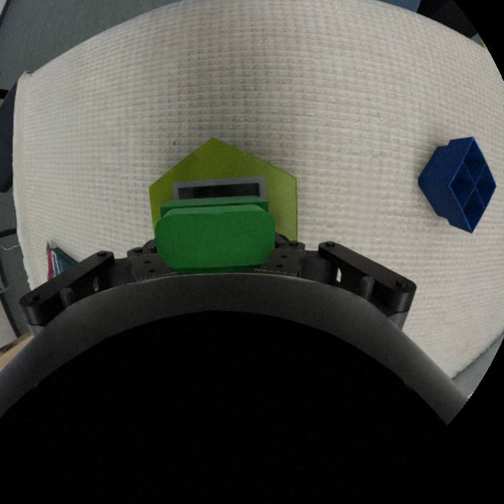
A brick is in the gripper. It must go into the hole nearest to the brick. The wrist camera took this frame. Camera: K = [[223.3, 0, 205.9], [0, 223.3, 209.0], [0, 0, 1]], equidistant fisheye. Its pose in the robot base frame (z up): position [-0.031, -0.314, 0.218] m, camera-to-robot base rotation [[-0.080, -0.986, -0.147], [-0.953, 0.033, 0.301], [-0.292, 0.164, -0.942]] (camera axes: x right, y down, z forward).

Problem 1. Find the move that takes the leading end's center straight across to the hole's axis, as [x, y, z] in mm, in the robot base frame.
[7.1, -0.9, 0.0]

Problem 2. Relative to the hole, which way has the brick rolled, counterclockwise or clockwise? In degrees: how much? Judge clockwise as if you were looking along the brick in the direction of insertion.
1° clockwise
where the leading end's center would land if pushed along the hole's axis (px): [219, 235]
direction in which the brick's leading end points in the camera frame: [0.03, -0.16, 0.99]
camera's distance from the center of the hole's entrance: 17.7 cm
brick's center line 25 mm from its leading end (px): [216, 249]

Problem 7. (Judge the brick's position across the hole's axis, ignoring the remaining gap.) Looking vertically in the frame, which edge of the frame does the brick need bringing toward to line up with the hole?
The top edge

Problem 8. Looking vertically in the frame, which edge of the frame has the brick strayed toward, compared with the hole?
The bottom edge
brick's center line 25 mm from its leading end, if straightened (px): [206, 249]

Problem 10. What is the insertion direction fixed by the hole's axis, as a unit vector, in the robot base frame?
[0.00, 0.00, -1.00]

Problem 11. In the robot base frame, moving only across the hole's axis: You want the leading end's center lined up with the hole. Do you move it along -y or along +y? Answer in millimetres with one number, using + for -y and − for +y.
1
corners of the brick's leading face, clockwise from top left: [171, 199], [256, 195], [256, 273], [178, 277]
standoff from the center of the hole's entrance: 10 mm
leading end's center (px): [215, 238]
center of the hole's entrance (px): [219, 226]
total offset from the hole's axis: 7 mm
